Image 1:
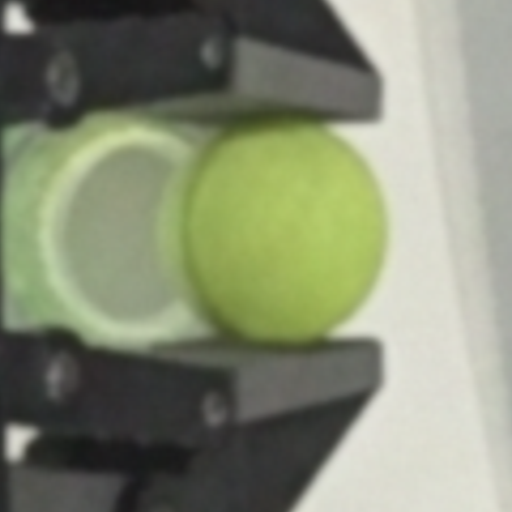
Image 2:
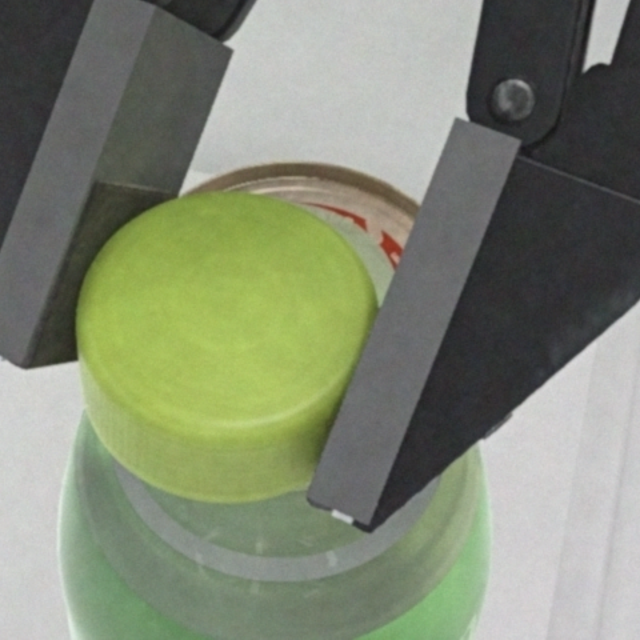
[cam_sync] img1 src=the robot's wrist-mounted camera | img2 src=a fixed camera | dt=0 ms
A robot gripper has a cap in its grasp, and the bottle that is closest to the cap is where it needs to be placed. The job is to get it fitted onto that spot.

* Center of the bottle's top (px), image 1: x=153, y=235
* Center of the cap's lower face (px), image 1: x=261, y=232
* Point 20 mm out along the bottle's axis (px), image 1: x=190, y=237
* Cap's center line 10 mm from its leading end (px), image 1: x=284, y=231
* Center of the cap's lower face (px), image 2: x=227, y=370
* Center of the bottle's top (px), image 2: x=282, y=291
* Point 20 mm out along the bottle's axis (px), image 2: x=287, y=175
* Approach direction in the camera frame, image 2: [0.00, 0.62, 0.78]
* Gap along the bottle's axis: 4.6 mm
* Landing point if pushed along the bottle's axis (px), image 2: x=227, y=393
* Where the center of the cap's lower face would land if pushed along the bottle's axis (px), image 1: x=251, y=231
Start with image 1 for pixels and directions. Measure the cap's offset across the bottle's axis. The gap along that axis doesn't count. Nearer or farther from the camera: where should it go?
nearer
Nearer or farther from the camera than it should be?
farther
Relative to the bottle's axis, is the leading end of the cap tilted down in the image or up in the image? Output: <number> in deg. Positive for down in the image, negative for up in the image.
1
